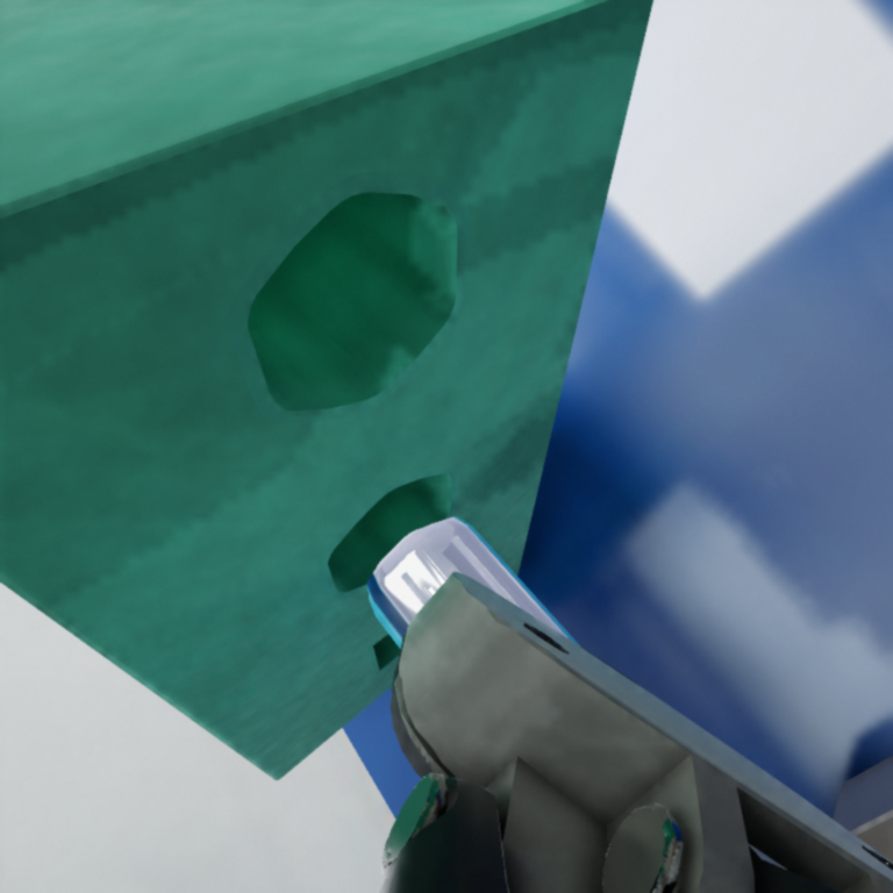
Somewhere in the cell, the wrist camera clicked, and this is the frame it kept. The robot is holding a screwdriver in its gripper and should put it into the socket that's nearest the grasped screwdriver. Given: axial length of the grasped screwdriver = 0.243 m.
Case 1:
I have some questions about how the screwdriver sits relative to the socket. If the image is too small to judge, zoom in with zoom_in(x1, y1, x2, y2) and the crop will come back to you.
zoom_in(280, 430, 490, 640)
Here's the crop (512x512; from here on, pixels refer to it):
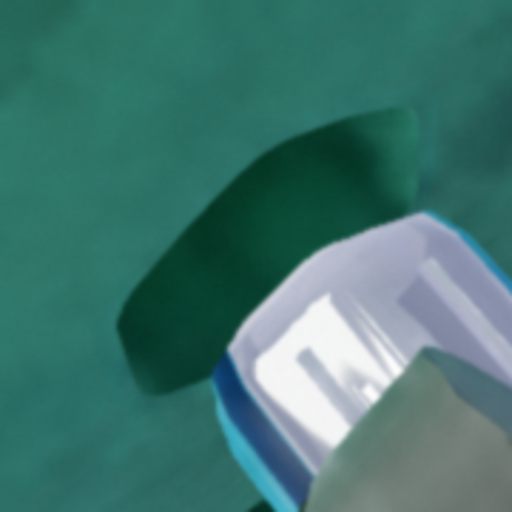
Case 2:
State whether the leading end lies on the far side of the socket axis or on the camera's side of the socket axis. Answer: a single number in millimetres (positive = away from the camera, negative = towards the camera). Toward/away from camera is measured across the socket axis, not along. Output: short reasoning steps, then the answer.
Leading end at [311, 295], socket at [279, 253]
Gap along the axis ≈ 4.4 mm
Pushed straight in, it lands at [274, 254]
Its miss has a component of 2.3 px towards the camera
Scale that way ≈ 5.49 px/mm
Offset = 2.3 / 5.49 = 0.4 mm
Answer: -0.4
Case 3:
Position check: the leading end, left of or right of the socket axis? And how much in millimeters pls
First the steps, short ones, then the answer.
Leading end at [311, 295], socket at [279, 253]
Gap along the axis ≈ 4.4 mm
Pushed straight in, it lands at [274, 254]
Its miss has a component of 4.4 px left
Scale that way ≈ 13.53 px/mm
Offset = 4.4 / 13.53 = 0.3 mm
Answer: left, 0.3 mm
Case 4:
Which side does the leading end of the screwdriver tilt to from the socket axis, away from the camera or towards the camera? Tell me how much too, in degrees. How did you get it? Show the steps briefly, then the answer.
Leading end at [311, 295]
10 mm back along its center line: [396, 399]
If it were straight, that would be at [398, 394]
The difference has a component of 2.6 px away from the camera
At about 4.28 px/mm, that's 2.6 / 4.28 = 0.6 mm
Its back end leans asin(0.6 / 10) = 3° that way, so its leading end points towards the camera
Answer: towards, 3°
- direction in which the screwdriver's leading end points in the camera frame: [-0.63, -0.67, 0.40]
